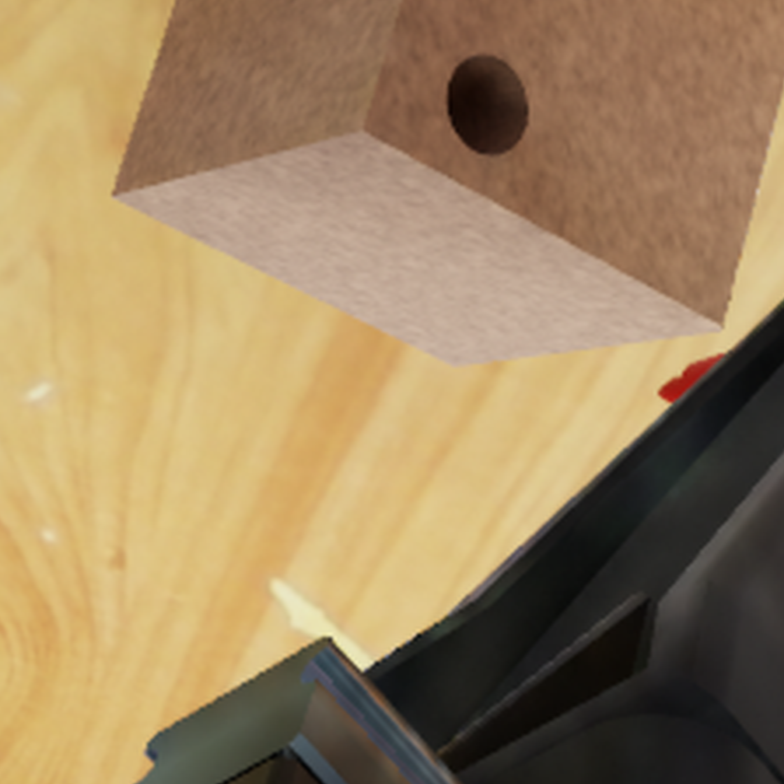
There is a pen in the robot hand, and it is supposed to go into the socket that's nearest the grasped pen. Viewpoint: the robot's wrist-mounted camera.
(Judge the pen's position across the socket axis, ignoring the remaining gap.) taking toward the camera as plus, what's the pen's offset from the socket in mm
-5.4 mm

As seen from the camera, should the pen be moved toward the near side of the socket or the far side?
near

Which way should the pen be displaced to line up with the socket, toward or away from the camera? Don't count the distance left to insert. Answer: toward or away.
toward

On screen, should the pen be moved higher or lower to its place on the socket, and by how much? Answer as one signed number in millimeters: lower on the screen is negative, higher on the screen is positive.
+24.8 mm

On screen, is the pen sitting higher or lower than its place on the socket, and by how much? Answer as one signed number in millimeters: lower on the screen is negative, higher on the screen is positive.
-24.8 mm
